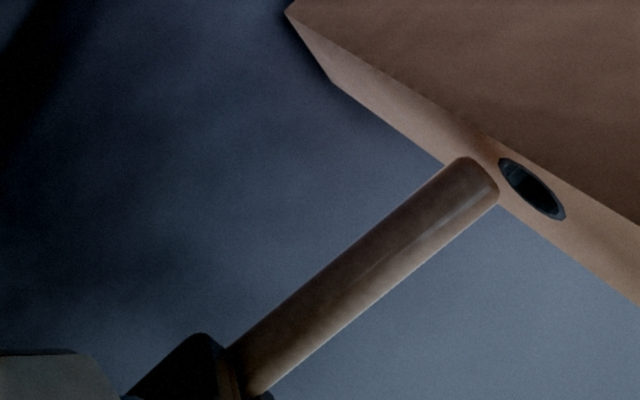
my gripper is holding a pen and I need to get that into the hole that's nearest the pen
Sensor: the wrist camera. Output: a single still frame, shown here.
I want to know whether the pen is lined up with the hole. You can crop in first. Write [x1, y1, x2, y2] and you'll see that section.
[300, 80, 600, 380]
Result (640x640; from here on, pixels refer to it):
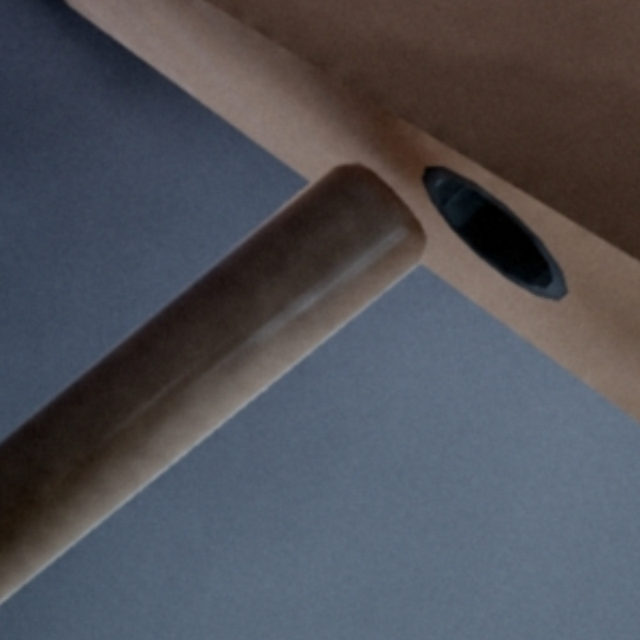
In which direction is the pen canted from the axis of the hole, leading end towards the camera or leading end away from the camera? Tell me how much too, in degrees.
Towards, 2°
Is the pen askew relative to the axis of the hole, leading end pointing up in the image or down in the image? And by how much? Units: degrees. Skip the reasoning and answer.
Down, 3°
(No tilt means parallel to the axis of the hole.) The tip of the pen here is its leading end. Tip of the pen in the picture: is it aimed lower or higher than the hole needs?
lower
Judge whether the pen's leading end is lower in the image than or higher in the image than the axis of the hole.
Higher
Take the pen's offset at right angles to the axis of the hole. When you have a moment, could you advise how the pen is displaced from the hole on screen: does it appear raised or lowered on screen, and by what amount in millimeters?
Raised, 6.4 mm
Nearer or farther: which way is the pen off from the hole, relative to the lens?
Farther
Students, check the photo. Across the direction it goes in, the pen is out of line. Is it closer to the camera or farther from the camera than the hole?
Farther
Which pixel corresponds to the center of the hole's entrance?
(491, 233)
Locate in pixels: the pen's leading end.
(389, 203)
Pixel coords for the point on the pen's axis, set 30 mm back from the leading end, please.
(77, 458)
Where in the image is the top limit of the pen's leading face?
(344, 155)
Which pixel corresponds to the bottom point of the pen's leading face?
(434, 252)
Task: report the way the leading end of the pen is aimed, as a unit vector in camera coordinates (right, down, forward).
[0.76, -0.64, -0.07]
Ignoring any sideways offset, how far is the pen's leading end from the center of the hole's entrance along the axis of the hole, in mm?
3.2 mm
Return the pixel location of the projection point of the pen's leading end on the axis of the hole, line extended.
(457, 263)
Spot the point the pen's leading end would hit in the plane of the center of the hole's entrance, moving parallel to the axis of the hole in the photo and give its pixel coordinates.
(421, 173)
